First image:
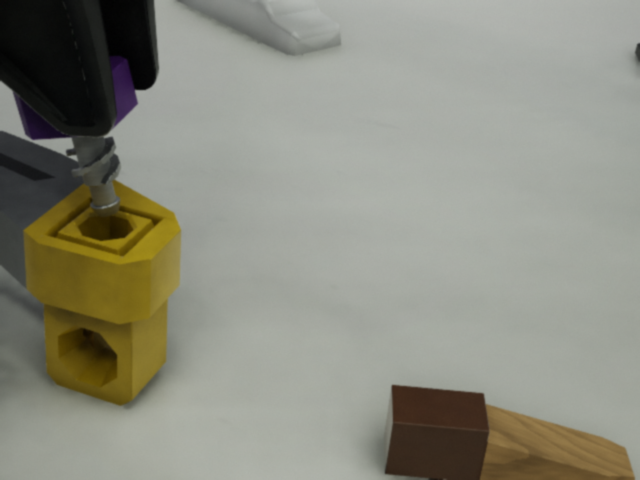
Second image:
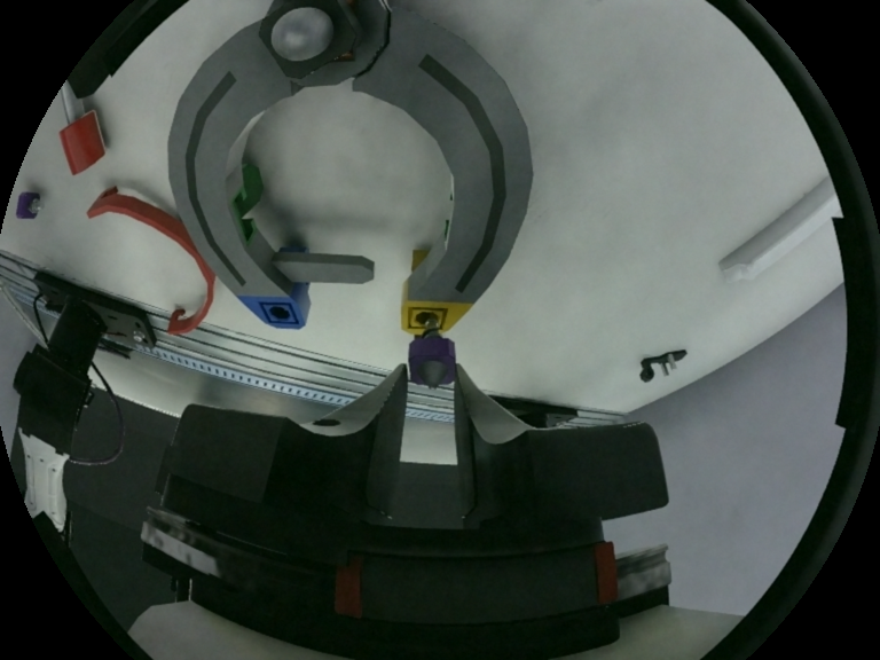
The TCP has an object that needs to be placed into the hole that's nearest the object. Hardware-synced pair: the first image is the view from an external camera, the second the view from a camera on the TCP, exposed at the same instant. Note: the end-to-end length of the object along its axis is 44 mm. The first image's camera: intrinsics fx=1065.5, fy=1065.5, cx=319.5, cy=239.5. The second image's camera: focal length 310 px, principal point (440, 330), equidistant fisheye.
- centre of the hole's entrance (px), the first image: (105, 225)
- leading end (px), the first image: (108, 212)
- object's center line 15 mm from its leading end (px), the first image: (92, 153)
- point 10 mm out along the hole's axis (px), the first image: (105, 187)
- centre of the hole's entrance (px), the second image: (426, 319)
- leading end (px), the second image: (431, 321)
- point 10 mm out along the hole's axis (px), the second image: (426, 335)
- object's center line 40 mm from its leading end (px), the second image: (432, 381)
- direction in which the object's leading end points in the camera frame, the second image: [-0.03, -0.68, 0.73]
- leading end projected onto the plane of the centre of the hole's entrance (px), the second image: (431, 318)
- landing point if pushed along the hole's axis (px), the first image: (108, 219)
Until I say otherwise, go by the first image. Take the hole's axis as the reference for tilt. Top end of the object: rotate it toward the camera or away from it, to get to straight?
Toward
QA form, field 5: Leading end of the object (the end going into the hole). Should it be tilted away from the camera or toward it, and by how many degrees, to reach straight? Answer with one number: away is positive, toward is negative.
6°
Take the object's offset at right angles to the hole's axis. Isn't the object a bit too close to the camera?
No
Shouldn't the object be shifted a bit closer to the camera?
Yes
